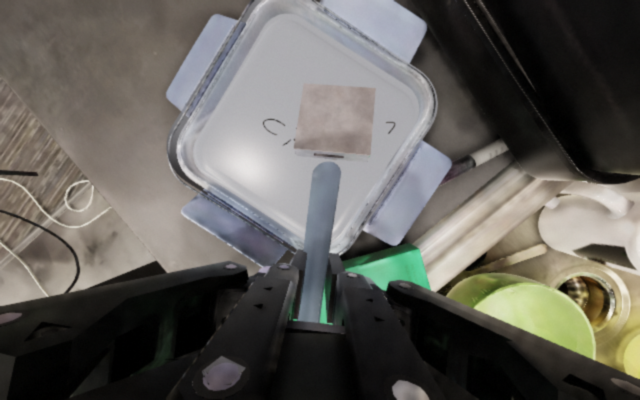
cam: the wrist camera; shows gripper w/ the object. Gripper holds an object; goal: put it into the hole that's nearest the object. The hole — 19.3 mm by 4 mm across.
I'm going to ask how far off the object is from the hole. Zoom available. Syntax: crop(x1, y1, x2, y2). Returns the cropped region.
crop(240, 120, 390, 270)
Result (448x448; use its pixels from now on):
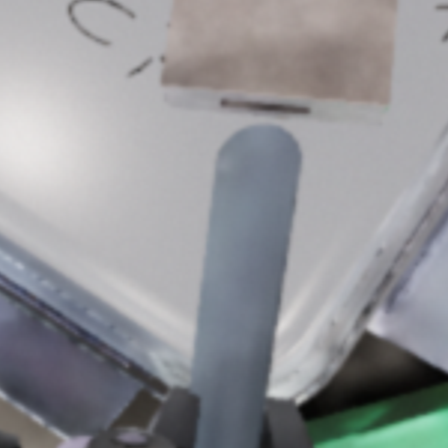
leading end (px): (262, 125)
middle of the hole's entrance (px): (264, 107)
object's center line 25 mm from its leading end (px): (250, 236)
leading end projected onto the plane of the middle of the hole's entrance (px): (264, 107)
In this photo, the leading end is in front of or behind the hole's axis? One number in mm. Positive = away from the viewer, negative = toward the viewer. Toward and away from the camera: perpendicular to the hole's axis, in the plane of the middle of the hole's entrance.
0.4
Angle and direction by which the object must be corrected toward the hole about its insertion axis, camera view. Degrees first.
15° clockwise
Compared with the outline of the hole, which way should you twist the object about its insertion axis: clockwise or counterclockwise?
Twist it clockwise.
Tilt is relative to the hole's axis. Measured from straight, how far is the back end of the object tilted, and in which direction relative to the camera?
5°, toward the camera
